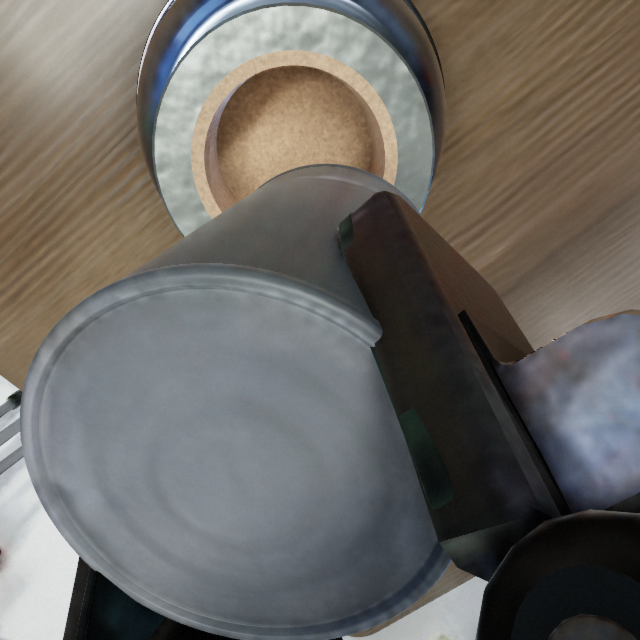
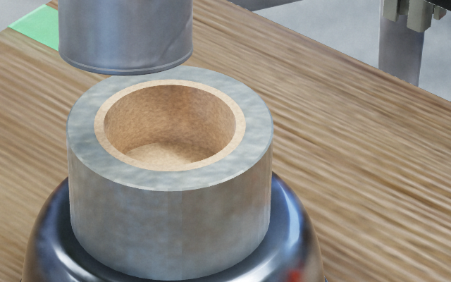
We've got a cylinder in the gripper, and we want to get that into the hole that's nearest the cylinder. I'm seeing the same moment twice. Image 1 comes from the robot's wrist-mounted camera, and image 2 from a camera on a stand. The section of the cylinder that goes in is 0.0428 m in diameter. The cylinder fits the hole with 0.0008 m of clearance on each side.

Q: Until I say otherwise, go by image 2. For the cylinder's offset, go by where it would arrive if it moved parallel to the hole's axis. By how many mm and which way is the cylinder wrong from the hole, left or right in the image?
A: 14 mm left
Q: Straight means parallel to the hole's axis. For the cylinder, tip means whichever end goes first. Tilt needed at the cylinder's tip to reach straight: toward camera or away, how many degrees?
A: Away, 12.3°
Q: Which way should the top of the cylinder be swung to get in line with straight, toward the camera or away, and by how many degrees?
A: Toward the camera, 12.3°
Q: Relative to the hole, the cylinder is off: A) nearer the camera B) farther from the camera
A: A
